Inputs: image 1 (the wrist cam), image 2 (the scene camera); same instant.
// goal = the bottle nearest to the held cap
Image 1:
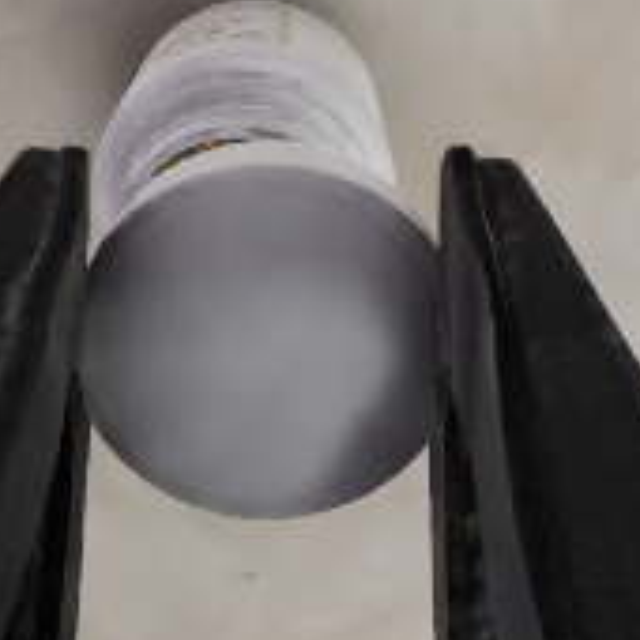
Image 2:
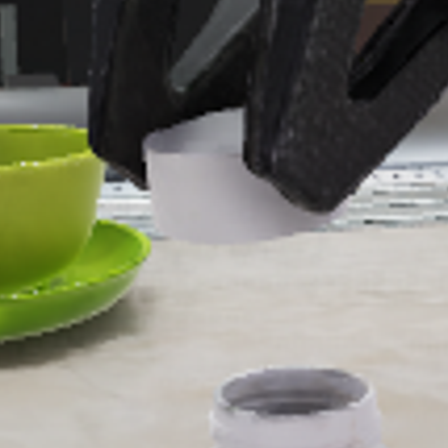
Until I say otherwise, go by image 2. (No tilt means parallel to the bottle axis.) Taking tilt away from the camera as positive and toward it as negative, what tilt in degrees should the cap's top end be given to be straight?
+5°

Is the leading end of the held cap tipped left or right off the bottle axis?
Right

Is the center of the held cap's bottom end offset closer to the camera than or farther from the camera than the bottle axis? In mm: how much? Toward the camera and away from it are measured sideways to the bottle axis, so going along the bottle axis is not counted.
0.1 mm closer
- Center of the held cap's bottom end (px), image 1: (268, 308)
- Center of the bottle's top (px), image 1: (236, 240)
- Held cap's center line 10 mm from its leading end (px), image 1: (267, 340)
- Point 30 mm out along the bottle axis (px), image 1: (220, 354)
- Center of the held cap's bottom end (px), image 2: (252, 212)
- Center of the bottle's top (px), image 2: (294, 389)
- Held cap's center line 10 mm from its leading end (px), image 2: (244, 146)
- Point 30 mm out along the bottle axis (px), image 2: (286, 194)
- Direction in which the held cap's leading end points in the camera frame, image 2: [0.10, 0.99, 0.13]
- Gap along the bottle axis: 27.4 mm
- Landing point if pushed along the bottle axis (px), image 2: (260, 390)
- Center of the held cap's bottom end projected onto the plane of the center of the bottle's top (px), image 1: (274, 211)

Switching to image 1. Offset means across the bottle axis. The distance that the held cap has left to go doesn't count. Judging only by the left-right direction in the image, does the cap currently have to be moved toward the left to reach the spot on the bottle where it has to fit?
Yes

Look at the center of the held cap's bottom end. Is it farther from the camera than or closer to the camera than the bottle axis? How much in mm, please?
3.5 mm closer

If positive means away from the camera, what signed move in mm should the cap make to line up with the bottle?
+3.5 mm
